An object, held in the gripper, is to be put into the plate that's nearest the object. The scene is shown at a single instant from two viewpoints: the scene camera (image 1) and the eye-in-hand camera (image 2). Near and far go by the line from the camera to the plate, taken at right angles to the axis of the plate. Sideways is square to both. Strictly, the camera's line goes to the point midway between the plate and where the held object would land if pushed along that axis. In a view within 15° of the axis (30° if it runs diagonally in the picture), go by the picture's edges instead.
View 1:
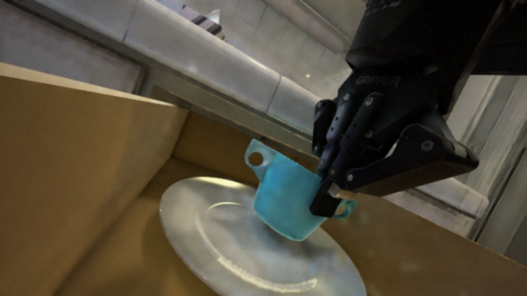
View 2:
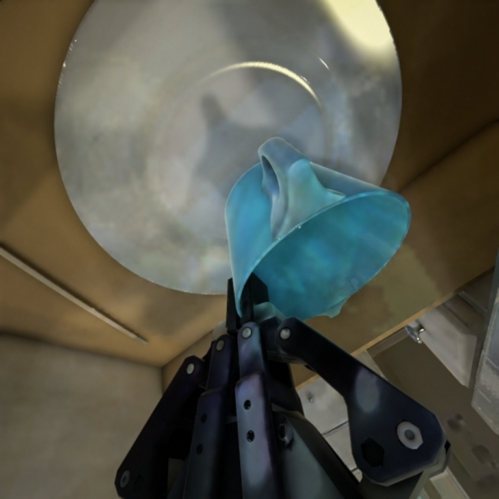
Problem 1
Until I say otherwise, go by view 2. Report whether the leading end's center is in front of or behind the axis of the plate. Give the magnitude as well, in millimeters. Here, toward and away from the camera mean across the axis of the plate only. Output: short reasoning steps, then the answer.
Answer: View 2: leading end at (270, 202), plate at (258, 191)
View 1: leading end at (277, 220), plate at (268, 224)
Let g be the gap along the axis, d the offset away from view 2's camera, and s the offset to the right in view 2
s ≈ 2.3 mm
In view 2 it looks 11.2 mm out along the axis: 0.54 g + 0.84 d - 0.01 s = 11.2
In view 1 it looks 7.9 mm out along the axis: 0.92 g + 0.19 d + 0.35 s = 7.9
Solving: g = 5.7 mm, d = 9.7 mm
Answer: behind, 9.7 mm
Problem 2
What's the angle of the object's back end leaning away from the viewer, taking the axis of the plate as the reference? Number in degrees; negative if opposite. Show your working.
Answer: Leading end at (270, 202)
50 mm back along its center line: (310, 253)
If it were straight, that would be at (304, 247)
The difference has a component of 8.7 px away from the viewer
At about 1.18 px/mm, that's 8.7 / 1.18 = 7.4 mm
Its back end leans asin(7.4 / 50) = 9° that way, so its leading end points toward the viewer
Answer: 9
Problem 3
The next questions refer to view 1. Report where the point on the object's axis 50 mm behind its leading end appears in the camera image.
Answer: (300, 182)
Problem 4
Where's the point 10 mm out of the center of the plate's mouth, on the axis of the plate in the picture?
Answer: (272, 216)
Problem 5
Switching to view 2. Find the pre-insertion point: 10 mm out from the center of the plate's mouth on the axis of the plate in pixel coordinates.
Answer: (263, 198)
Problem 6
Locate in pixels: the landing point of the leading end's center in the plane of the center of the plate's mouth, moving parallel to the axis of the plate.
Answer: (268, 198)
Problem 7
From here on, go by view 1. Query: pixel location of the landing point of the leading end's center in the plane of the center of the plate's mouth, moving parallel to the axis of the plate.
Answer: (275, 225)
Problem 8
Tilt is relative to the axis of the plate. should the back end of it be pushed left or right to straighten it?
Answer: left
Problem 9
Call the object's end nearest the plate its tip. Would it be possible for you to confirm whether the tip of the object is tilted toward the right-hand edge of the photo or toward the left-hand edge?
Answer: It is tilted toward the left-hand edge.
